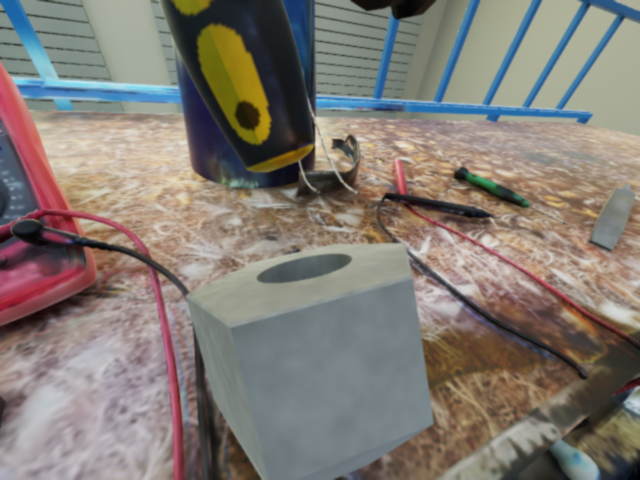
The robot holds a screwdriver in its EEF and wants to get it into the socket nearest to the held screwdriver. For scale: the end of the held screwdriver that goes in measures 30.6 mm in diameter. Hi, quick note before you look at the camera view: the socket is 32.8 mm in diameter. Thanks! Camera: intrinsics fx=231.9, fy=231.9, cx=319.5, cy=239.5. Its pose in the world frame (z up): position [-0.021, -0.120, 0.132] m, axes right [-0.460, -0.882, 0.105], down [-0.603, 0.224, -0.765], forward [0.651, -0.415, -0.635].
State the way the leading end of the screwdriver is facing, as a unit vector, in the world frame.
[-0.44, -0.24, -0.87]
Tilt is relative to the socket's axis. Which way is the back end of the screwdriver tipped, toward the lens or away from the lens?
Toward the lens
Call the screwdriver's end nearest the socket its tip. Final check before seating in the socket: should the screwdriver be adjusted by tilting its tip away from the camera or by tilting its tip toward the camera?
It should be adjusted by tilting its tip 14° toward the camera.
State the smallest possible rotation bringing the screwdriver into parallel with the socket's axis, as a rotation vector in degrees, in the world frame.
[11, 9, -8]
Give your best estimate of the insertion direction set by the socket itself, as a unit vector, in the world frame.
[-0.59, 0.00, -0.81]
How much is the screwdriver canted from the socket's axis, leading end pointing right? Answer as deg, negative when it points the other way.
10
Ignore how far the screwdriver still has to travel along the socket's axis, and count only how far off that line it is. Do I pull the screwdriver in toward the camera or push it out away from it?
Pull it in toward the camera, 4 mm.
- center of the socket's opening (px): [304, 266]
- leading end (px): [284, 165]
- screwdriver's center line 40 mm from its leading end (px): [230, 24]
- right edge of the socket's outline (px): [351, 256]
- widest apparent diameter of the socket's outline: 97 px
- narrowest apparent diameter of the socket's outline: 22 px
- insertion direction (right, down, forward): [0.19, 0.97, 0.13]
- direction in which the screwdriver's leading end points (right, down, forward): [0.32, 0.87, 0.36]
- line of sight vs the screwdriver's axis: 88°
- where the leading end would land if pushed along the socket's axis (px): [304, 264]
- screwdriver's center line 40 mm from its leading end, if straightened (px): [258, 39]
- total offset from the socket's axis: 4 mm
